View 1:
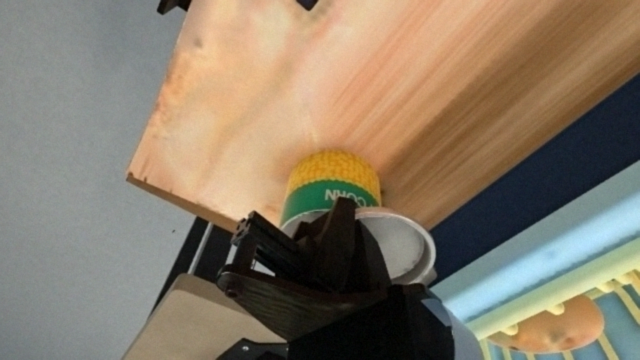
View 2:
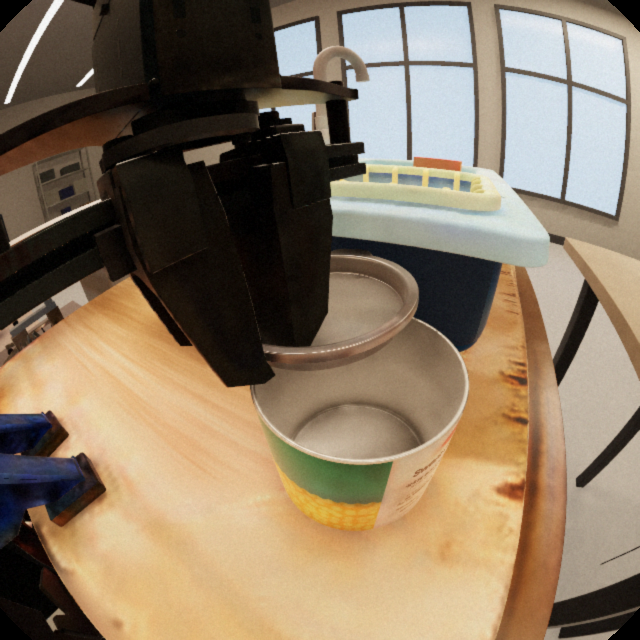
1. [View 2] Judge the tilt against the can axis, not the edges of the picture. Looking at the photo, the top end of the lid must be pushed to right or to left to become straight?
right
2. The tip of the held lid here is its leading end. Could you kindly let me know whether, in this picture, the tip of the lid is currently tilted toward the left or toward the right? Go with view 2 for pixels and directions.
The tip is tilted toward the right.
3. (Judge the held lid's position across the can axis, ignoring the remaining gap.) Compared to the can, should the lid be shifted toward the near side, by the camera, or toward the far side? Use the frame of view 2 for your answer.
Toward the near side, 21 mm.
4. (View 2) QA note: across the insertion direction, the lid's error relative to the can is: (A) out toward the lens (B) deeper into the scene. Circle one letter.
B
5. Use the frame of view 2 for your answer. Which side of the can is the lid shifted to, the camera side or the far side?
The far side, 21 mm.
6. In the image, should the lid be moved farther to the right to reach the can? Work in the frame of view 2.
Yes
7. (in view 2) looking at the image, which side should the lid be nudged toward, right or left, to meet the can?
right
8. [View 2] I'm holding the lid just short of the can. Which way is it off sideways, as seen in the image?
Left.
